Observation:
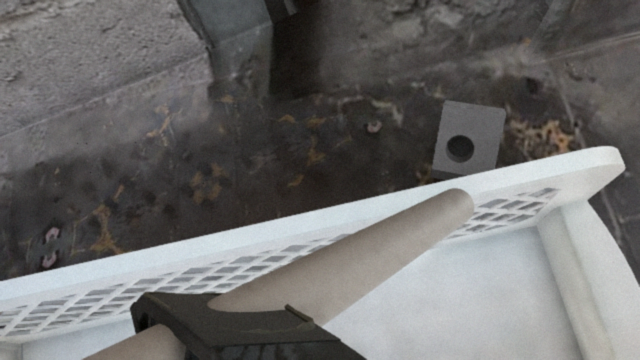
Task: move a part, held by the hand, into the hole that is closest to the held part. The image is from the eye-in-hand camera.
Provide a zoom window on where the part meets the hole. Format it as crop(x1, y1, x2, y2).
crop(380, 100, 580, 300)
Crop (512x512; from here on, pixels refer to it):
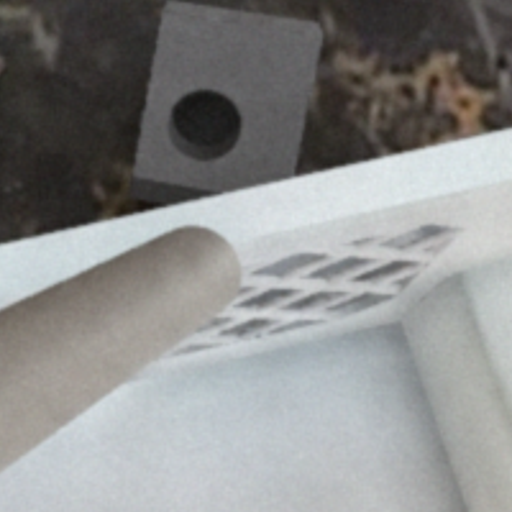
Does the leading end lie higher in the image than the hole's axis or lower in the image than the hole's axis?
Lower
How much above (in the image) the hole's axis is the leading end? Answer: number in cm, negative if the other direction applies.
-0.30
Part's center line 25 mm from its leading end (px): (149, 298)
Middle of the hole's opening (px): (204, 125)
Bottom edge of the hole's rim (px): (202, 160)
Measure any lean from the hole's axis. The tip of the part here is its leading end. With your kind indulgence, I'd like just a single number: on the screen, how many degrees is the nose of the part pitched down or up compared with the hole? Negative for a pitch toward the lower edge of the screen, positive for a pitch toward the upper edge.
-5°
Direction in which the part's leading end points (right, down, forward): [0.48, -0.12, 0.87]
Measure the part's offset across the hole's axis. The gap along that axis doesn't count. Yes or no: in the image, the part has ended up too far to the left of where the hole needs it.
No
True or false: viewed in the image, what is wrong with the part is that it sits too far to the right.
True
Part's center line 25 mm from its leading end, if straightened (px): (187, 317)
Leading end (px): (194, 272)
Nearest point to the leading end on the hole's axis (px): (180, 253)
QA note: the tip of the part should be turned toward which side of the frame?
Left
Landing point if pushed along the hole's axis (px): (213, 138)
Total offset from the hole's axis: 0.39 cm
